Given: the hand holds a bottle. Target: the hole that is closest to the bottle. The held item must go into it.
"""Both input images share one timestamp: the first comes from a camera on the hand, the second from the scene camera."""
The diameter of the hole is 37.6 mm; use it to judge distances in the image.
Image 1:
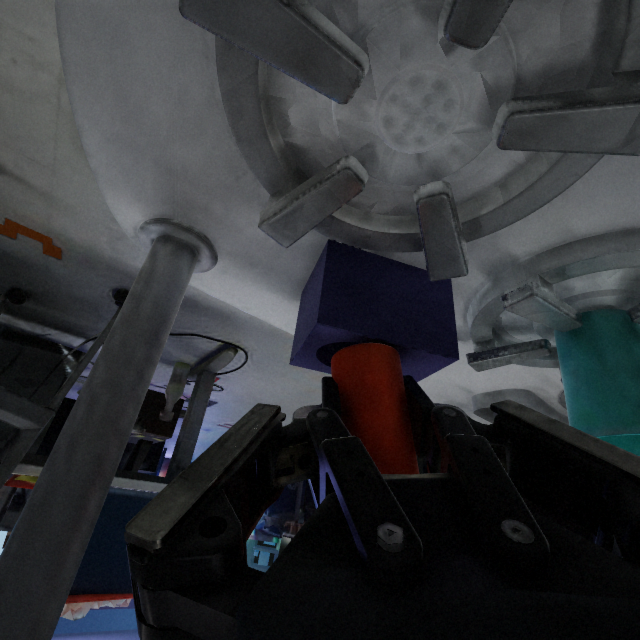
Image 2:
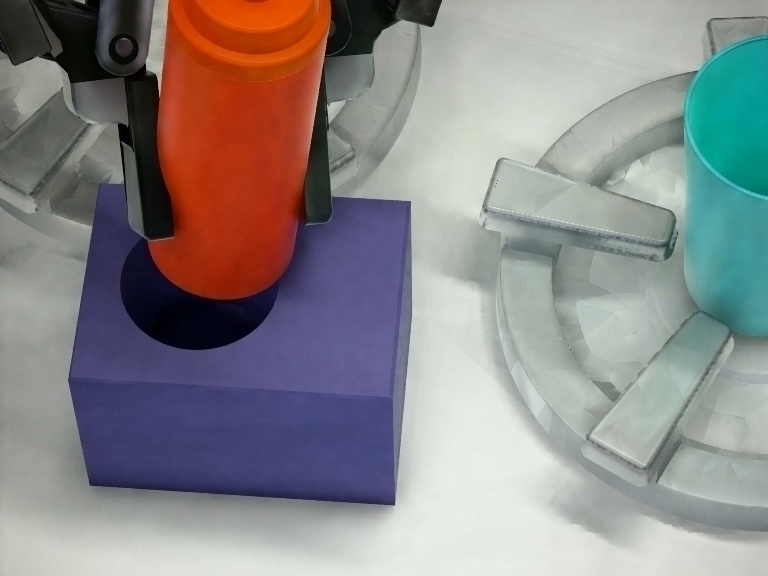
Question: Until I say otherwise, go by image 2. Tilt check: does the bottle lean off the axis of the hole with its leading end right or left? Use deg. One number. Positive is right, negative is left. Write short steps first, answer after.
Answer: Leading end at [220, 242]
50 mm back along its center line: [237, 109]
If it were straight, that would be at [206, 119]
The difference has a component of 31.2 px right
At about 4.5 px/mm, that's 31.2 / 4.5 = 6.9 mm
Its back end leans asin(6.9 / 50) = 8° that way, so its leading end points left
=> -8
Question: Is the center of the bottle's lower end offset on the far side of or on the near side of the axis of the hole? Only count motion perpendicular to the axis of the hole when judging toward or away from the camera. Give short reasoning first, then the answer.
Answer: Image 2: leading end at [220, 242], hole at [199, 281]
Image 1: leading end at [364, 357], hole at [350, 358]
Let g be the gap along the axis, d the offset away from image 2's camera, and s the offset to the right in image 2
s ≈ 5.9 mm
In image 2 it looks 8.6 mm out along the axis: 0.54 g + 0.84 d - 0.01 s = 8.6
In image 1 it looks -0.8 mm out along the axis: 0.91 g - 0.41 d + 0.06 s = -0.8
Solving: g = 2.6 mm, d = 8.6 mm
=> far side
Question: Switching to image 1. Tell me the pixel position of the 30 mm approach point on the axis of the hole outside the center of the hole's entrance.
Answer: [346, 413]
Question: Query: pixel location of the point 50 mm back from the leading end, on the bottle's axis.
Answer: [376, 462]
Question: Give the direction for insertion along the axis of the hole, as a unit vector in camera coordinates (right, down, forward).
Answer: [0.11, -0.86, 0.50]
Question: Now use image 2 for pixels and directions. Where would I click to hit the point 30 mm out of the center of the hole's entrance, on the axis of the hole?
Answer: [191, 210]
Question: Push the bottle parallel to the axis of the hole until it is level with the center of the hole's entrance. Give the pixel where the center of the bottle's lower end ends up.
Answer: [221, 248]
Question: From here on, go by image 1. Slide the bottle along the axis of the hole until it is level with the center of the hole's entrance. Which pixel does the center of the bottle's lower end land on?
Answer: [364, 353]
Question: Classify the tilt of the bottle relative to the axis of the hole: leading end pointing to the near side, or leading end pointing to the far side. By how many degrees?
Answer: far side, 1°
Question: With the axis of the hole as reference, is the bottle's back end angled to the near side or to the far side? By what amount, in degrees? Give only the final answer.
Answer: near side, 1°
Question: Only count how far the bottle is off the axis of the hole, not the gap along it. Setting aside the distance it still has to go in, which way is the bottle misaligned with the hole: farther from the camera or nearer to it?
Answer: Nearer
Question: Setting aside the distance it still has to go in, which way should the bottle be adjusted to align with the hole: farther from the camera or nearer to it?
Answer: Farther
